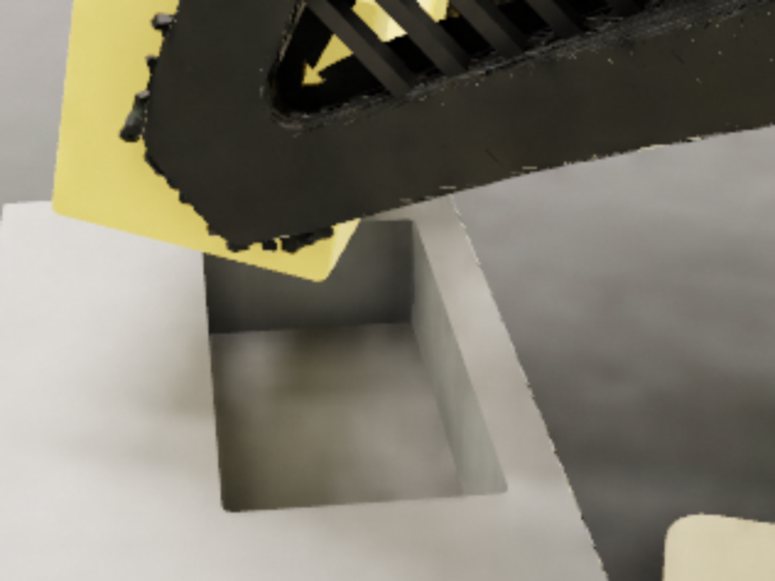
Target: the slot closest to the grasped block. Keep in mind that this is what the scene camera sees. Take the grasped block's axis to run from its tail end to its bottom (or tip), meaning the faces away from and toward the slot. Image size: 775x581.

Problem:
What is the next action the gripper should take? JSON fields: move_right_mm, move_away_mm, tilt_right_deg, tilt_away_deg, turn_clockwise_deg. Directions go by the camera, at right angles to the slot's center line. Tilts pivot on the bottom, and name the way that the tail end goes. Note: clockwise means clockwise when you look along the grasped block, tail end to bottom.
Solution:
{"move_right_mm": 7.8, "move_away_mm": -4.6, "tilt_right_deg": -10, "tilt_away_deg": -4, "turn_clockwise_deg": -20}

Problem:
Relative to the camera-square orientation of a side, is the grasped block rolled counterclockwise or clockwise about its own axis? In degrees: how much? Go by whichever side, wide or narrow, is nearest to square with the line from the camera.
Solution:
12° clockwise

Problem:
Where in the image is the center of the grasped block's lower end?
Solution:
(264, 151)

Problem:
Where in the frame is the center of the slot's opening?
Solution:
(333, 343)

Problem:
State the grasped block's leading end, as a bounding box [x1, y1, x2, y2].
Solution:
[47, 57, 427, 283]

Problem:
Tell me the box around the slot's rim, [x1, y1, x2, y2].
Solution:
[200, 218, 510, 513]

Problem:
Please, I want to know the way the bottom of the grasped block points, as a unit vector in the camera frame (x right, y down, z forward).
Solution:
[-0.15, 0.92, 0.36]

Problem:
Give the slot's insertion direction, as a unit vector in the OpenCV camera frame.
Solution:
[0.01, 0.90, 0.43]

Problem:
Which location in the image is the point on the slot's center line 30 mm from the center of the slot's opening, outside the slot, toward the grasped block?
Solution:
(333, 112)

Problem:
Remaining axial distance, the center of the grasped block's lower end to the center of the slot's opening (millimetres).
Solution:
23.2 mm

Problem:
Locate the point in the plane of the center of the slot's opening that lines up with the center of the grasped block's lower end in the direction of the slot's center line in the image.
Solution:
(268, 322)

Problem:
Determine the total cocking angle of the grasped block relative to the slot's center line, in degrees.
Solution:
10
